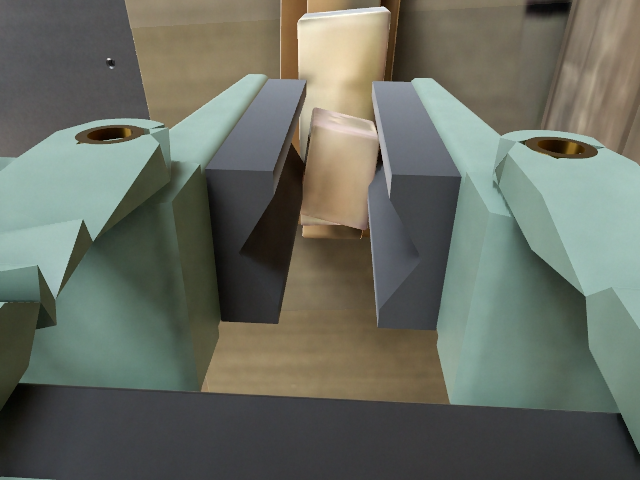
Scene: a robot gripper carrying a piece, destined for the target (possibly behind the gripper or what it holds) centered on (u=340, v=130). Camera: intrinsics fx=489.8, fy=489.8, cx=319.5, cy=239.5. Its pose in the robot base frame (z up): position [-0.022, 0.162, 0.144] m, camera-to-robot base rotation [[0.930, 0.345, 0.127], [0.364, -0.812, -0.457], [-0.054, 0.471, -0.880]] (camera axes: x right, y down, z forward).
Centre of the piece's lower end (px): (339, 159)
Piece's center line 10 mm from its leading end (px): (338, 175)
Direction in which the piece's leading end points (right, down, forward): [0.05, -0.47, 0.88]
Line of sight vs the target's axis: 16°
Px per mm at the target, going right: 4.6
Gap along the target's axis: 3 mm
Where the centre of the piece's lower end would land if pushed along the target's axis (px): (339, 154)
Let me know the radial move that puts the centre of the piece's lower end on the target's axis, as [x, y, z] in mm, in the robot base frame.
[-1.8, 5.2, 0.0]
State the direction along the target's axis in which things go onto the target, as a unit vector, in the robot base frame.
[0.00, 0.00, -1.00]
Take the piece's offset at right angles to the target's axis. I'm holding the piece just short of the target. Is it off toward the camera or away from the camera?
It's off away from the camera.
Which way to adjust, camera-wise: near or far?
Near.
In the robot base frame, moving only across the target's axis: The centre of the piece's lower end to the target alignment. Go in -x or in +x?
-x
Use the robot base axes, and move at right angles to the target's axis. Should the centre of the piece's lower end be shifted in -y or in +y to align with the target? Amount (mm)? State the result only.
5 mm +y
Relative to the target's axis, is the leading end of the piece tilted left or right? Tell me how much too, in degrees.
0°
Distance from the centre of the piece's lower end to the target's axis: 6 mm
